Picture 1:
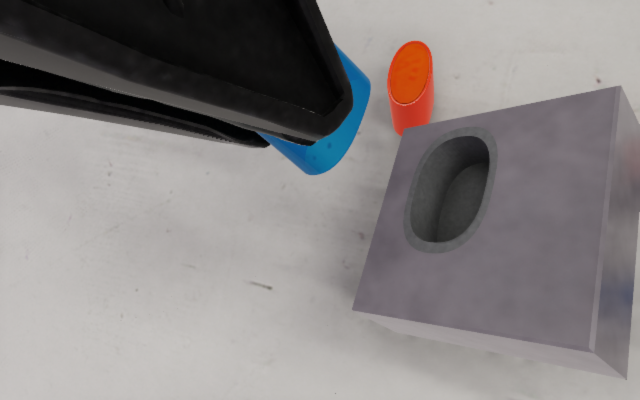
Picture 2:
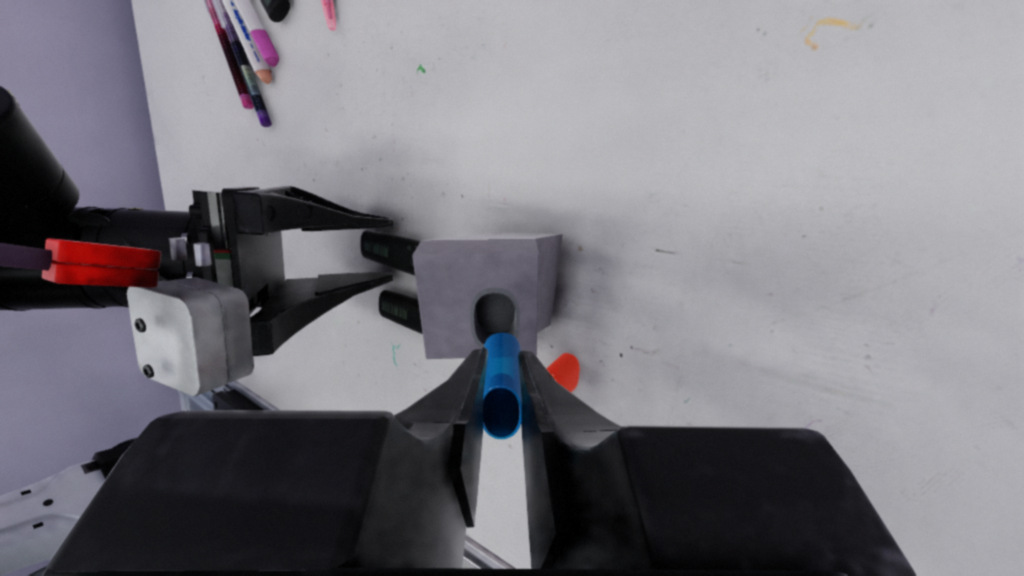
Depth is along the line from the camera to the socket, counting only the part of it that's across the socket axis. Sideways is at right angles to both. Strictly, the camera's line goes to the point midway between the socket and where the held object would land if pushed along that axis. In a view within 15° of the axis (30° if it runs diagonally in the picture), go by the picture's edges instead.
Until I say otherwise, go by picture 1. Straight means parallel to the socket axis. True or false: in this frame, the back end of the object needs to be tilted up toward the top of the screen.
False
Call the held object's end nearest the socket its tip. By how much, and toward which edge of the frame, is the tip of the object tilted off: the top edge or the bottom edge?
2° toward the bottom edge
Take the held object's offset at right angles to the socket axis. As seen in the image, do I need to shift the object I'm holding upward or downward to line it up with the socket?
upward
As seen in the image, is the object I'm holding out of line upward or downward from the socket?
downward
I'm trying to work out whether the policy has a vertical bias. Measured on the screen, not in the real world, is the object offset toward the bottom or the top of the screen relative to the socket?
Bottom
